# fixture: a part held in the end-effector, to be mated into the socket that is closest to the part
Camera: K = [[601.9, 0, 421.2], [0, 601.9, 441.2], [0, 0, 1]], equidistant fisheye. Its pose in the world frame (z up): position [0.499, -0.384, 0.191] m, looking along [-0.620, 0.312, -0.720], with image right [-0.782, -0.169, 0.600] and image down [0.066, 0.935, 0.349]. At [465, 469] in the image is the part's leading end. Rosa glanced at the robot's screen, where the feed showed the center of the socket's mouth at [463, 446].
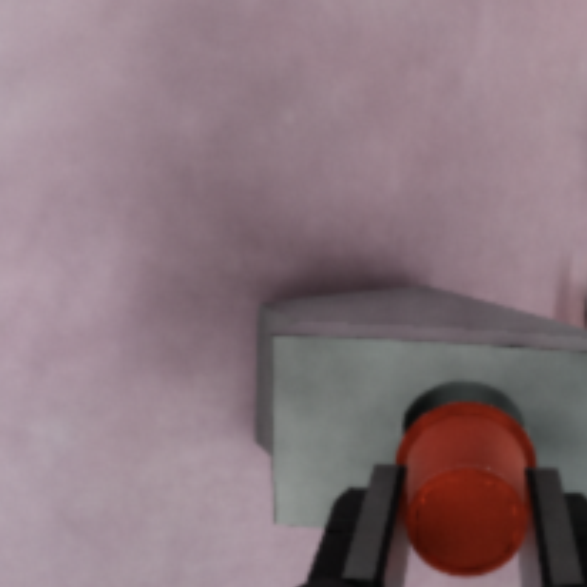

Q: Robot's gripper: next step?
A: It's lined up and straight, so slide it straight in.
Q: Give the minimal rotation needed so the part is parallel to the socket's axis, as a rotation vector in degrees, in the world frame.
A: [1, 0, -1]
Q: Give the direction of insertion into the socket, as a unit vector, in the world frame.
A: [-0.66, 0.02, -0.75]
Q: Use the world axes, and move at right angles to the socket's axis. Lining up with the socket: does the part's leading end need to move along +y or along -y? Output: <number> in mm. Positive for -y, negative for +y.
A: 0.2
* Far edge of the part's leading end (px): [466, 532]
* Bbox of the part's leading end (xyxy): [395, 400, 535, 532]
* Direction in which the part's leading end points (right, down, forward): [0.07, -0.31, 0.95]
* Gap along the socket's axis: 15.9 mm
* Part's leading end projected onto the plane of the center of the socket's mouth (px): [465, 448]
